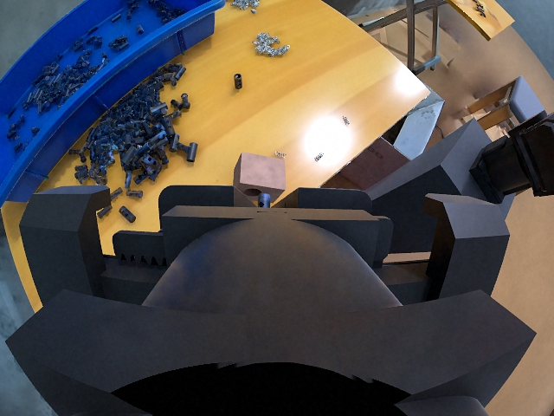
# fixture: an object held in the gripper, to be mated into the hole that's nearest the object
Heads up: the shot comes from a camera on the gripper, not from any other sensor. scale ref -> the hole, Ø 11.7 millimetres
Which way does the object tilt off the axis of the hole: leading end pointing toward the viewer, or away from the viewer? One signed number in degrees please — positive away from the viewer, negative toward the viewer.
-7
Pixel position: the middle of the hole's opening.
(252, 192)
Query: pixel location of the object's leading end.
(264, 195)
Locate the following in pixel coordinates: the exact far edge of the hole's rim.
(252, 196)
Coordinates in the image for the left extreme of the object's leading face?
(257, 195)
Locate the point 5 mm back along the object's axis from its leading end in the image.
(264, 202)
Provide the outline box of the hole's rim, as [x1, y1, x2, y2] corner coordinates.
[243, 188, 261, 196]
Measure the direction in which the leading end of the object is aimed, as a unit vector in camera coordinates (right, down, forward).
[0.00, -0.96, 0.27]
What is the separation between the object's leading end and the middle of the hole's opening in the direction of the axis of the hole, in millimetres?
2.3
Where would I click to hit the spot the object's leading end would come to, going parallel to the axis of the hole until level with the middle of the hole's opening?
(264, 192)
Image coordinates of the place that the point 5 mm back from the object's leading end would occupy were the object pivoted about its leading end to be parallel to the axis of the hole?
(264, 202)
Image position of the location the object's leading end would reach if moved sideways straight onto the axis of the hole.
(252, 195)
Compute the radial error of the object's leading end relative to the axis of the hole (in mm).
7.7
